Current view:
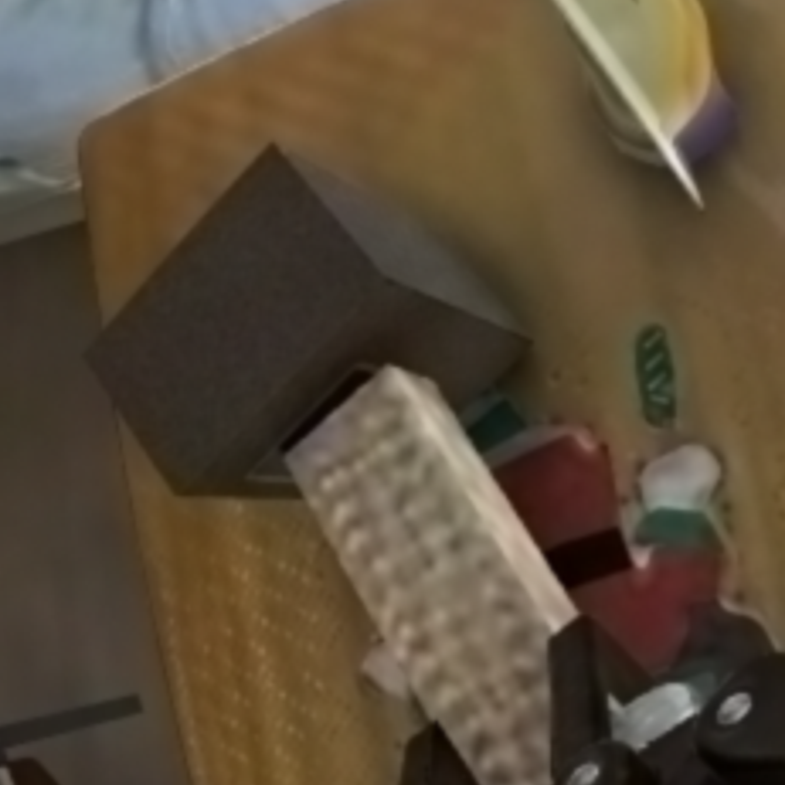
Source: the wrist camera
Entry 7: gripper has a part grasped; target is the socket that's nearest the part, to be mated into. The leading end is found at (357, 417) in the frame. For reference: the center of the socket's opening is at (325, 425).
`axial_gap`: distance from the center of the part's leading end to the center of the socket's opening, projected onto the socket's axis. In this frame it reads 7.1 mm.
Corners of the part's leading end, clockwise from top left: (280, 457), (387, 361), (433, 378), (330, 467)
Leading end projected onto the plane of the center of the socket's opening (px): (332, 385)
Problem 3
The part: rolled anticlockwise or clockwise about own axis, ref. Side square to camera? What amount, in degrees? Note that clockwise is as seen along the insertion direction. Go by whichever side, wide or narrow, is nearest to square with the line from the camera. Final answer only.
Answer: 23° anticlockwise
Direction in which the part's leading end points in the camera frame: [-0.52, -0.81, 0.27]
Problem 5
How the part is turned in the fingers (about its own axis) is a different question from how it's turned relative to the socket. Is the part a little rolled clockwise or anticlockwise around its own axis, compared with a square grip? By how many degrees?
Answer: 2° anticlockwise
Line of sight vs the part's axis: 64°
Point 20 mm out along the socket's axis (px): (391, 512)
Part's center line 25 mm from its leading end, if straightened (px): (448, 534)
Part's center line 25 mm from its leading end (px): (431, 541)
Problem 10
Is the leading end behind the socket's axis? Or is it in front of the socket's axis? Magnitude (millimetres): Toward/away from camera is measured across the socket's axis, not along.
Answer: 12.2 mm in front
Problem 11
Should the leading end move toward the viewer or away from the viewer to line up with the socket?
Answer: Away
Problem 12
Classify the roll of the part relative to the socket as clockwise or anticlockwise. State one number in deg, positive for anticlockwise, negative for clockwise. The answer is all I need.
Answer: +2
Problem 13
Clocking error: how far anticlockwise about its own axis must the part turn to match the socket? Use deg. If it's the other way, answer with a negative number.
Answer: -2
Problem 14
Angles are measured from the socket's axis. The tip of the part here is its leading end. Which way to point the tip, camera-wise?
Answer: Toward the camera.
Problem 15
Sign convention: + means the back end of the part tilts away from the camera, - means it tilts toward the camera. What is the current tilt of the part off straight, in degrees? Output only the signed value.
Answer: -5
